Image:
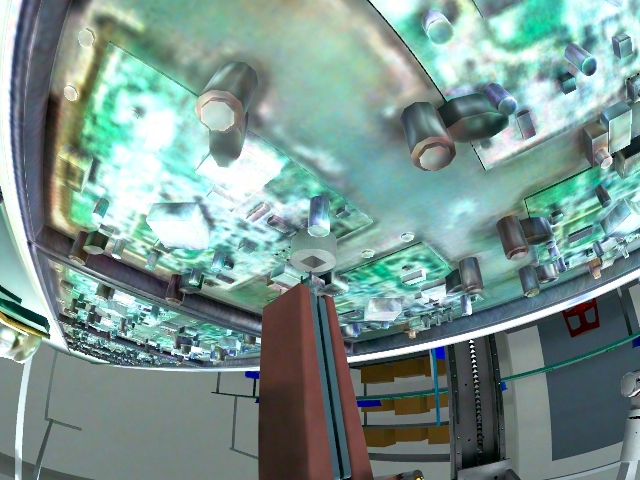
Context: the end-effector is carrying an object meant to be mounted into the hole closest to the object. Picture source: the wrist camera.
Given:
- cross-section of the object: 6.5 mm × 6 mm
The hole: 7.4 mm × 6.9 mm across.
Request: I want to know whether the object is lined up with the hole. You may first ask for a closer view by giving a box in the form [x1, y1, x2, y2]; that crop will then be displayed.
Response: [270, 220, 370, 320]
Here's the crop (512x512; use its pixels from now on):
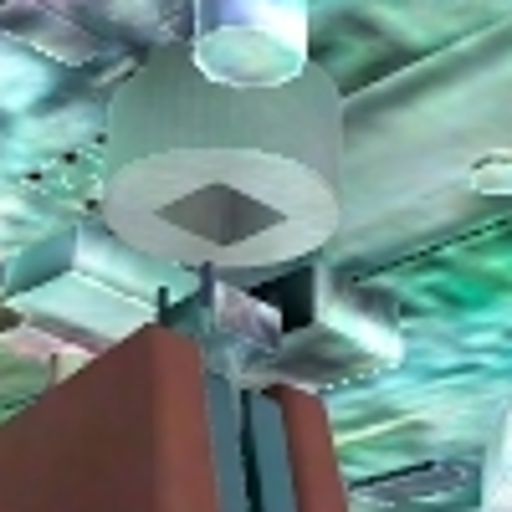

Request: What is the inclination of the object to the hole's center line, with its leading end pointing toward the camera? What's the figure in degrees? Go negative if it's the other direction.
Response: -5

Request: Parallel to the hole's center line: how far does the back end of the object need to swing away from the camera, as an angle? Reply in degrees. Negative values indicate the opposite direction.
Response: 5

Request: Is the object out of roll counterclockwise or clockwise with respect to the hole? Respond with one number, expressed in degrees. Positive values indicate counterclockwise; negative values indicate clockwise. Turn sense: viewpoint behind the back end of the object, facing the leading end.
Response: 1
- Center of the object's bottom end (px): (217, 292)
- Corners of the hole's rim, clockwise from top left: (149, 213), (216, 180), (291, 218), (224, 248)
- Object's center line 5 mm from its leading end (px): (217, 356)
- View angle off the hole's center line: 62 degrees
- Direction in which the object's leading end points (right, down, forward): [-0.02, -0.80, 0.61]
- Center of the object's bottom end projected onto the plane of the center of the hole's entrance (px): (220, 216)
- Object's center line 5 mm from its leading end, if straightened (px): (215, 358)
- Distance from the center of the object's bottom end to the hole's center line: 0 mm
